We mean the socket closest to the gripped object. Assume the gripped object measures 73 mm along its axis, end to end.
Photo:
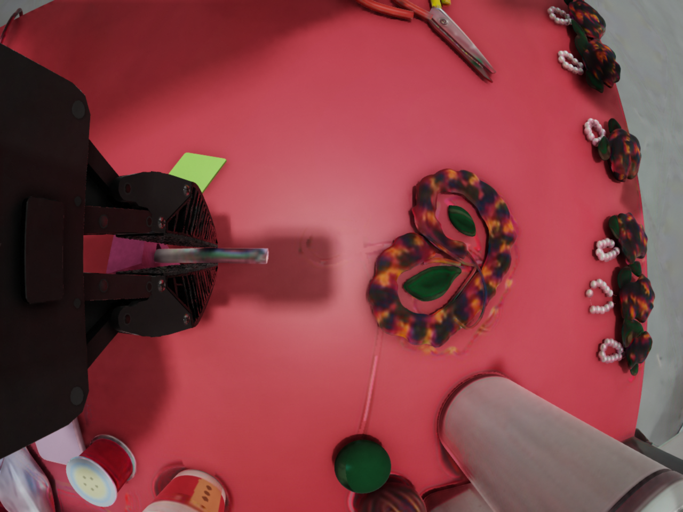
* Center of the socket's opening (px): (159, 252)
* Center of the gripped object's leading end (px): (156, 255)
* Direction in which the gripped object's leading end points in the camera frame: [-1.00, 0.00, 0.08]
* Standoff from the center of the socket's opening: 2 mm
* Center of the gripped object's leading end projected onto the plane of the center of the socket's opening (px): (154, 256)
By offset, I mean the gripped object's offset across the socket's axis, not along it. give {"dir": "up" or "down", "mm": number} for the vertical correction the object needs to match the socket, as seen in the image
{"dir": "up", "mm": 2}
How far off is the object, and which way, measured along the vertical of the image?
2 mm toward the bottom
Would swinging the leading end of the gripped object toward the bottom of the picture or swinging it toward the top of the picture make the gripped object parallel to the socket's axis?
Down
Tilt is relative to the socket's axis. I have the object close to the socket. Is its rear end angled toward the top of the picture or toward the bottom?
Bottom
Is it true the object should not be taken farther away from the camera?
No
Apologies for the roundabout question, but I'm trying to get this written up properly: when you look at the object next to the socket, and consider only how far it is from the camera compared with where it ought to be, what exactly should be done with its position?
Move it farther from the camera
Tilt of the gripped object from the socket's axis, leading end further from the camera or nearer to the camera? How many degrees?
Further, 12 degrees
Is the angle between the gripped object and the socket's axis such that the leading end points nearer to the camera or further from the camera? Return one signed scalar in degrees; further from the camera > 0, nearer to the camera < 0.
12
